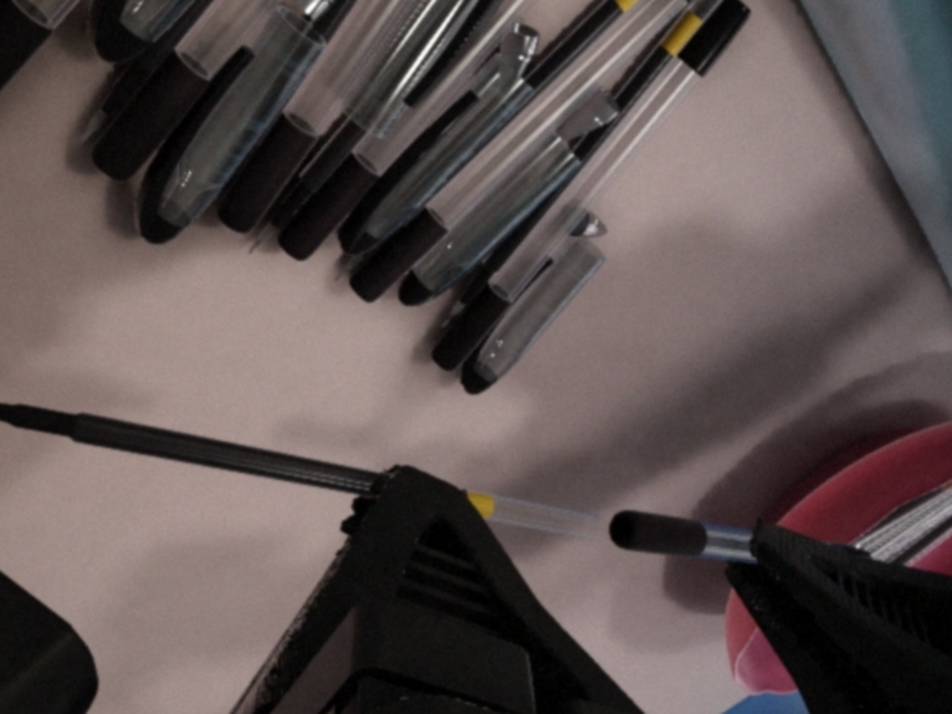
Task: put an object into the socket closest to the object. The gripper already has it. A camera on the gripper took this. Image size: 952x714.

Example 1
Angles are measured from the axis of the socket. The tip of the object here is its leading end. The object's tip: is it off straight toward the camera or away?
Toward, by 5.0°.
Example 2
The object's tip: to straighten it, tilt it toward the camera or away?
Away, by 5.0°.
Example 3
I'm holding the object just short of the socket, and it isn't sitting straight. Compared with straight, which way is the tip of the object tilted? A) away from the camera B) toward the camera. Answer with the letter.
B
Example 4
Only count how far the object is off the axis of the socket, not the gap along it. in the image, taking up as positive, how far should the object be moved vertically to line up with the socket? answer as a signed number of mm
+0.7 mm
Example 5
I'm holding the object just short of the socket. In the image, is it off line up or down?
down
